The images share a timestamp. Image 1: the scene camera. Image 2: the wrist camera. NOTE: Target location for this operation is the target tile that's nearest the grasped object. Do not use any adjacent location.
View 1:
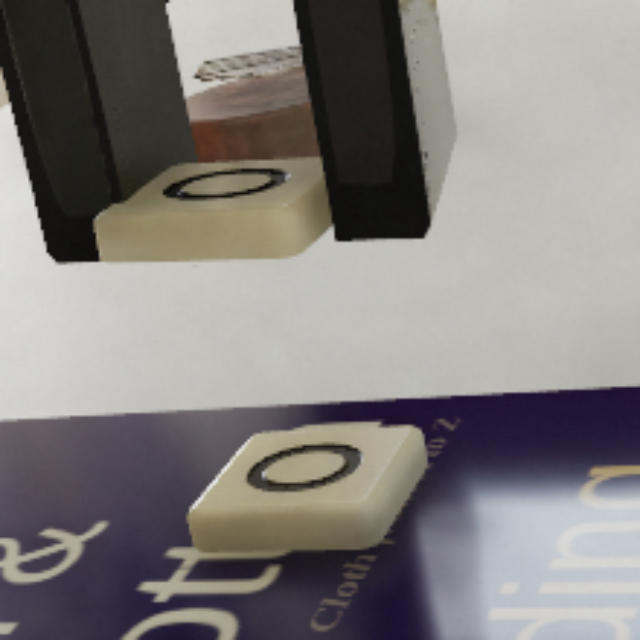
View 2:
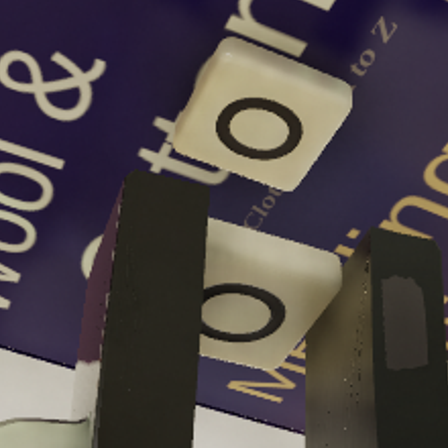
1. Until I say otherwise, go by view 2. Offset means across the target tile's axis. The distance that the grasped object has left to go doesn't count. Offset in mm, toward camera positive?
-2.7 mm
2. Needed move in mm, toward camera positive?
2.7 mm
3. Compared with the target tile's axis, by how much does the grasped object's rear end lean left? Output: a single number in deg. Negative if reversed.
-4
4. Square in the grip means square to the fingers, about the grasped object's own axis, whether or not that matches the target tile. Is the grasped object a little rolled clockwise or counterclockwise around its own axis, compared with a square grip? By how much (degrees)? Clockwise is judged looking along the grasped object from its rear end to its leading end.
Clockwise, 5°
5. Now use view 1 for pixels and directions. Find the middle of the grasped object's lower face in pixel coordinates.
(233,231)
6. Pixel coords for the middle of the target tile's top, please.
(305,466)
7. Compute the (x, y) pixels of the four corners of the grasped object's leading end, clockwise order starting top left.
(93,265), (178,206), (365,198), (297,259)
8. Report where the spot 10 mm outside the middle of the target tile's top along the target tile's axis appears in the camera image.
(284,372)
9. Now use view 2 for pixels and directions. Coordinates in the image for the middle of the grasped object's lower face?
(235,285)
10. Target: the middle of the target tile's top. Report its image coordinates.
(259,129)
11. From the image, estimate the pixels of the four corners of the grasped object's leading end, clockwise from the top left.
(188,209), (345,255), (274,348), (132,313)
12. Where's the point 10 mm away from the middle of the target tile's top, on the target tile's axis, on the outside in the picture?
(256,179)
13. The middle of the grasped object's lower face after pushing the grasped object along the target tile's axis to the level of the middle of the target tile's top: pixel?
(246,143)
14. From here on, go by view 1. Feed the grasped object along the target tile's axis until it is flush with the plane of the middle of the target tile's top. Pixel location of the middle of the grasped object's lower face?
(289,480)
